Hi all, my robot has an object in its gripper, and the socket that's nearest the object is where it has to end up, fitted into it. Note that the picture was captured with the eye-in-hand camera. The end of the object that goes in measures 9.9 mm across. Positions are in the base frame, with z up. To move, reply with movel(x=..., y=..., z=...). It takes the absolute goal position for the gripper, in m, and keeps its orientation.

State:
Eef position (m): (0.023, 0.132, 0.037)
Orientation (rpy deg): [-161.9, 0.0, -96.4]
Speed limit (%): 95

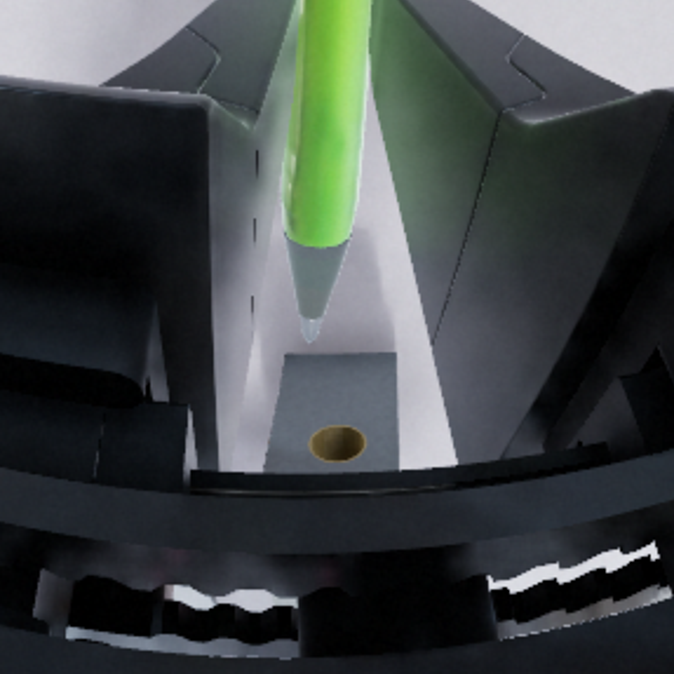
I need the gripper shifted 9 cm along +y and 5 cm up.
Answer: movel(x=0.023, y=0.222, z=0.087)
